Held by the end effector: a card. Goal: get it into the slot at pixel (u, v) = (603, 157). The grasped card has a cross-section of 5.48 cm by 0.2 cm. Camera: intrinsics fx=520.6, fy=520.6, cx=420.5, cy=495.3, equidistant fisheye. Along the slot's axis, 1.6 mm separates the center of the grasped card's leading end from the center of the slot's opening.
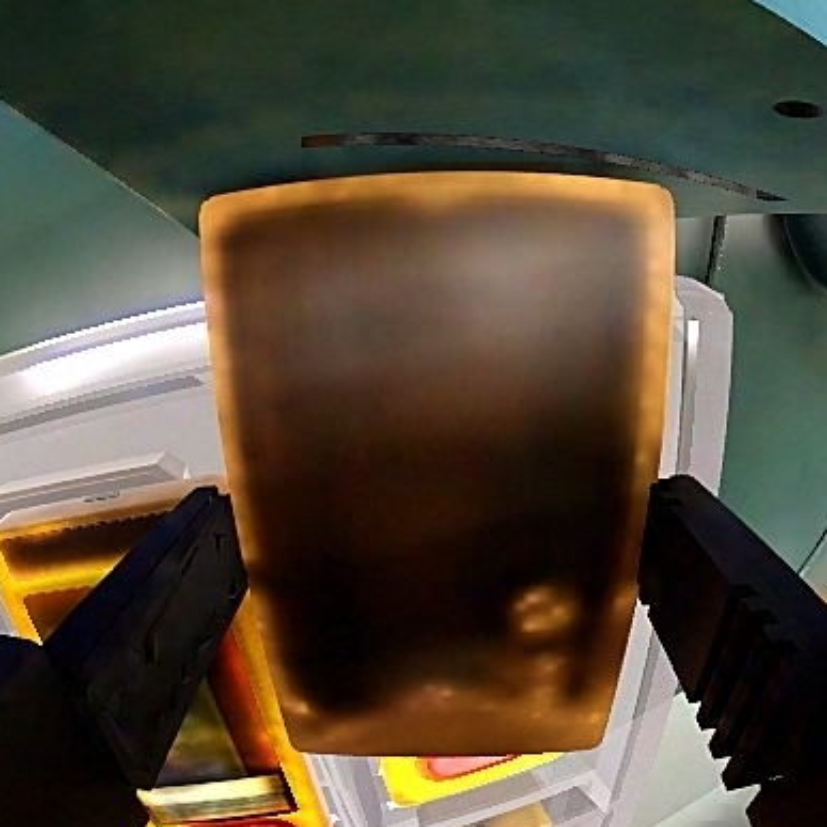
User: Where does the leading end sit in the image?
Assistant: (435, 173)
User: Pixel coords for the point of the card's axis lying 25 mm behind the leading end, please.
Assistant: (441, 389)
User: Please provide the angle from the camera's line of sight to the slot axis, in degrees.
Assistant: 76
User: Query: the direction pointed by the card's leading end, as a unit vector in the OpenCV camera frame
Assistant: [-0.03, -0.92, -0.39]
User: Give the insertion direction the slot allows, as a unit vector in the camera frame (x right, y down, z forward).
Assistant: [-0.05, -0.92, -0.39]
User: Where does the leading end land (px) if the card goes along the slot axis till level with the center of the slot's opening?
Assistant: (434, 160)
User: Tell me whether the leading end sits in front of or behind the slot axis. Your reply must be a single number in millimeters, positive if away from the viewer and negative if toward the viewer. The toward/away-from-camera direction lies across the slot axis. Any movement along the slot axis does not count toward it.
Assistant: 0
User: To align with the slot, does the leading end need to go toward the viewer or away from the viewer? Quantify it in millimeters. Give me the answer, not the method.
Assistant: 0 mm
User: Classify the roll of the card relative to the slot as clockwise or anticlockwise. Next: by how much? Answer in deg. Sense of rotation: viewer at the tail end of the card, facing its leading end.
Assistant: 17° anticlockwise
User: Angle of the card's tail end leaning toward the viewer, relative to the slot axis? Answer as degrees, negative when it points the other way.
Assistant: 1
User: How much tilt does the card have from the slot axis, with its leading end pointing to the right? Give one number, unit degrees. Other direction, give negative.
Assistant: 1
